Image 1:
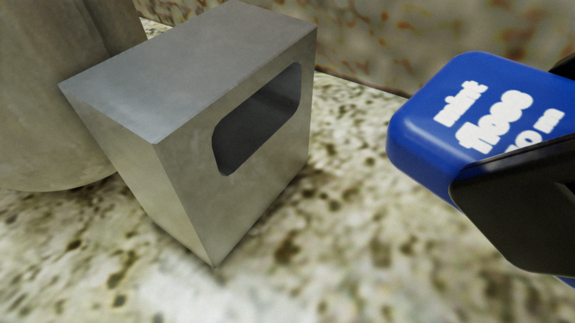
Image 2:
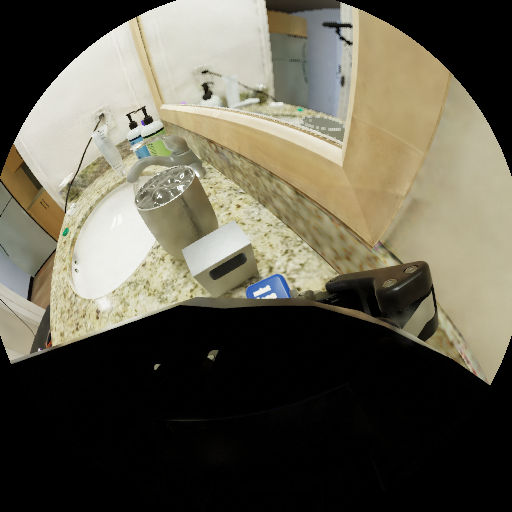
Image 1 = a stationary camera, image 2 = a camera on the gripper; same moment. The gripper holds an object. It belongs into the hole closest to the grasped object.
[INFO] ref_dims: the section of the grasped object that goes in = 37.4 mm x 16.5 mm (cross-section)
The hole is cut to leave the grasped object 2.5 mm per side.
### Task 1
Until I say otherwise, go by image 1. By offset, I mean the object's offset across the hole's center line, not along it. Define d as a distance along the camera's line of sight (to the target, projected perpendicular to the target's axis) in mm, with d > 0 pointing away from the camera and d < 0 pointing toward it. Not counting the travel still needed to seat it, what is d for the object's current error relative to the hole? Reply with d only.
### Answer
7.9
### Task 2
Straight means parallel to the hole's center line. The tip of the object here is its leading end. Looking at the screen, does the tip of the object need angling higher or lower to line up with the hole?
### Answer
Lower
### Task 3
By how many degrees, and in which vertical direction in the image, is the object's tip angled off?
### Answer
7° up
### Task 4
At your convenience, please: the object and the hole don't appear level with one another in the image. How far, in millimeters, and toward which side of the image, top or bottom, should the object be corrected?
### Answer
Toward the bottom, 20.9 mm
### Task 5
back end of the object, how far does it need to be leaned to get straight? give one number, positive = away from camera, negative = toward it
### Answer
+12°
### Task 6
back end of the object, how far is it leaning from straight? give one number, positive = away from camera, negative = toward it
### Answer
-12°
